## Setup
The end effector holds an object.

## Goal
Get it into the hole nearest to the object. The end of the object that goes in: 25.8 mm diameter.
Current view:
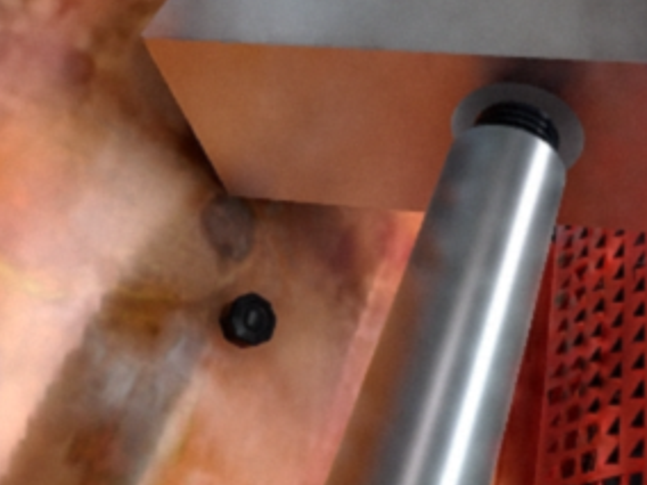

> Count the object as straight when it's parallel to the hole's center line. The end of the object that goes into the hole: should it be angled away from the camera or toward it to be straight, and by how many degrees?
Away from the camera, 4°
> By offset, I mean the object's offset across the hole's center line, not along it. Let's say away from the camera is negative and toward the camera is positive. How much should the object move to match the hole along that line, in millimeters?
-5 mm
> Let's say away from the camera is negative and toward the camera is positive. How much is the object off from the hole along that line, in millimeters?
+5 mm
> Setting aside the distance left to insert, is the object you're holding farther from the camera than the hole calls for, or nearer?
Nearer
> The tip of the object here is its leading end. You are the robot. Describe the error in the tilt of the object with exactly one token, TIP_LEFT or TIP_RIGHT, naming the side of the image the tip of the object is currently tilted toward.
TIP_RIGHT
